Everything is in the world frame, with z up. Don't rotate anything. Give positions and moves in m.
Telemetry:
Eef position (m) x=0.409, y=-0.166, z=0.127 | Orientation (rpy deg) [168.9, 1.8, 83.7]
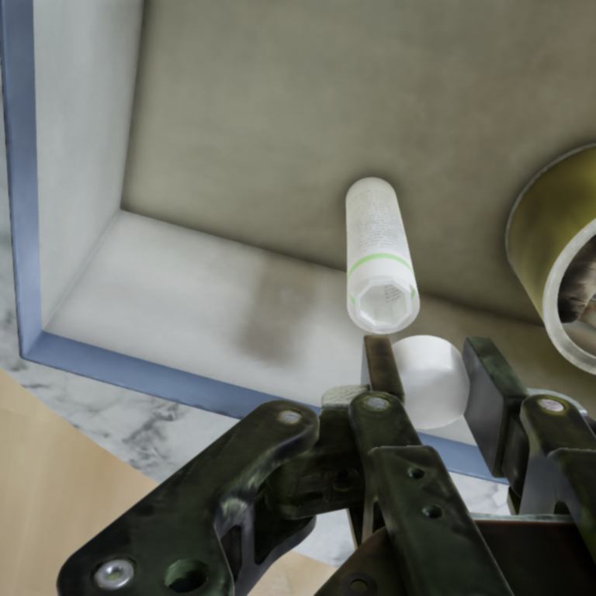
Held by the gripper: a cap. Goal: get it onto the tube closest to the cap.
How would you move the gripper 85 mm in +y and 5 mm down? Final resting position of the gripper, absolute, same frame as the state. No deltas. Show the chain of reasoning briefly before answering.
Now at x=0.409, y=-0.166, z=0.127
Move by x=0.000, y=0.085, z=-0.005
x: 0.409 + 0.000 = 0.409
y: -0.166 + 0.085 = -0.081
z: 0.127 - 0.005 = 0.122
Answer: x=0.409, y=-0.081, z=0.122
